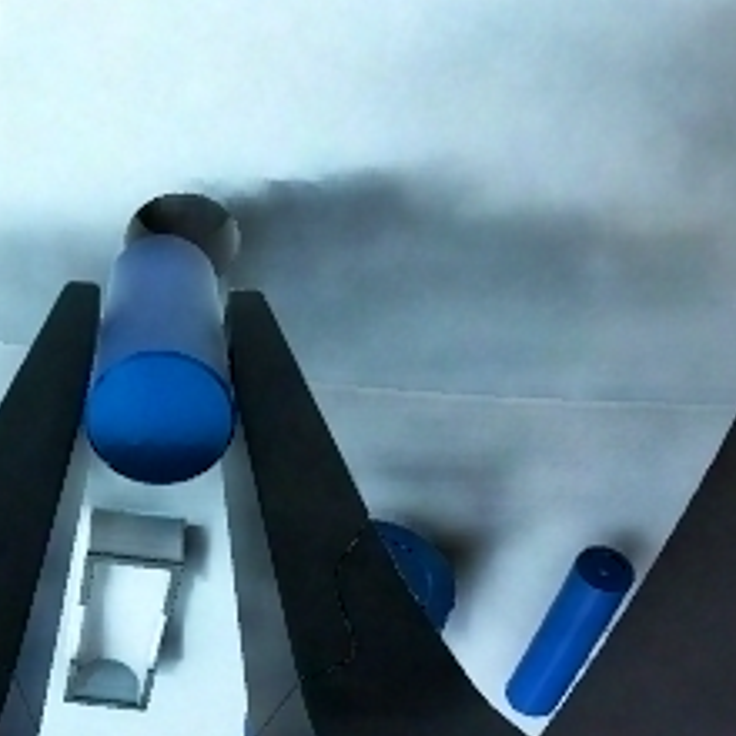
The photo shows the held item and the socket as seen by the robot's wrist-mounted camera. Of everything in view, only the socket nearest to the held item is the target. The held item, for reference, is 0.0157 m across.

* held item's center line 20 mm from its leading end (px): [161, 329]
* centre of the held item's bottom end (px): [162, 284]
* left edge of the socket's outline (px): [125, 240]
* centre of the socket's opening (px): [182, 242]
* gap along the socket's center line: 4.1 mm
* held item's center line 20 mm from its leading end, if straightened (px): [159, 369]
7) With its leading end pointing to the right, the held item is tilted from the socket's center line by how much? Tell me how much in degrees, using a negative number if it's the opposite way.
-1
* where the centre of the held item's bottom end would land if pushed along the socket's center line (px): [163, 269]
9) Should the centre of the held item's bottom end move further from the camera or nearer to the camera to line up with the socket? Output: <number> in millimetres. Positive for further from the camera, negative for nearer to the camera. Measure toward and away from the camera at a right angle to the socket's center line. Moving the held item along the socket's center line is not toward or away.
-5.0
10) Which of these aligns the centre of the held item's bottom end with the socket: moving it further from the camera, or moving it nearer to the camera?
nearer
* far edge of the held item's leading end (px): [161, 334]
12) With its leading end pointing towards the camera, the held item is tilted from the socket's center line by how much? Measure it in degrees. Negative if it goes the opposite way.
-17
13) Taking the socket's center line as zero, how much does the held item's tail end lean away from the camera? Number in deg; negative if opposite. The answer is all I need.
-17
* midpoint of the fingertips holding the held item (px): [151, 306]
